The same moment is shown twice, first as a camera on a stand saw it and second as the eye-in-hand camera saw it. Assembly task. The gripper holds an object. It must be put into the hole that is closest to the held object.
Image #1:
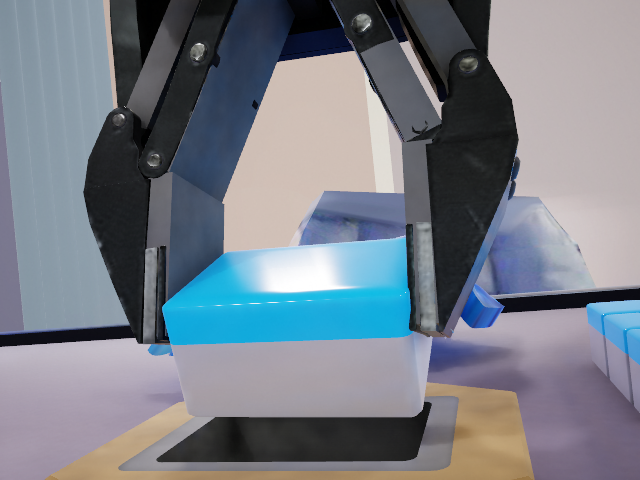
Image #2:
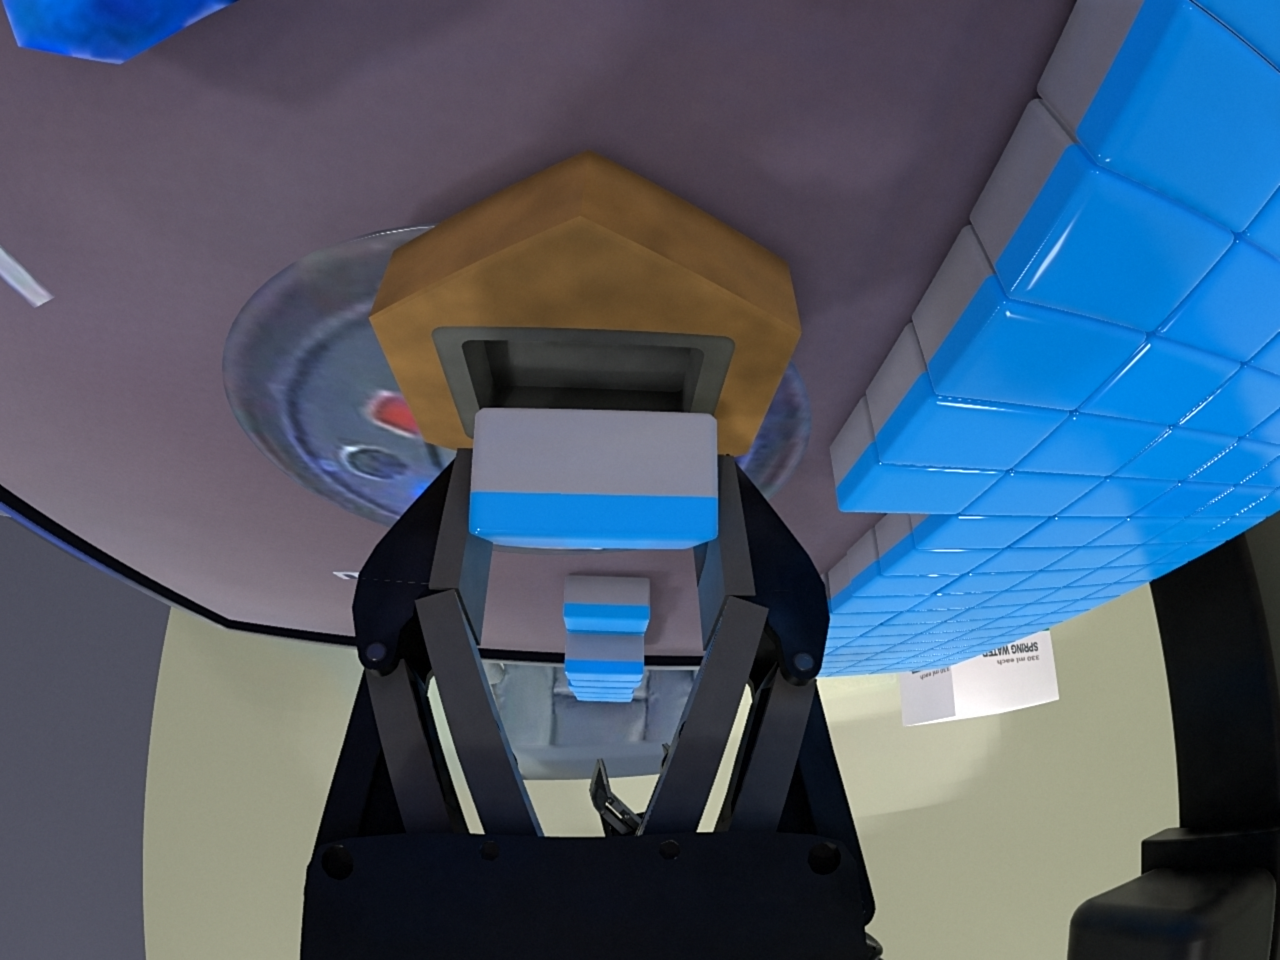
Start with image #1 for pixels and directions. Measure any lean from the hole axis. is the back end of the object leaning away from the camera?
no
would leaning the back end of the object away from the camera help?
yes
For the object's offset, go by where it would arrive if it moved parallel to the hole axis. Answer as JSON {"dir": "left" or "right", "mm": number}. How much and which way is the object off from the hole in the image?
{"dir": "right", "mm": 4}
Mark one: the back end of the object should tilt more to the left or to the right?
right
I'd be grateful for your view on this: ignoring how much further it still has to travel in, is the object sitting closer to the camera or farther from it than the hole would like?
farther
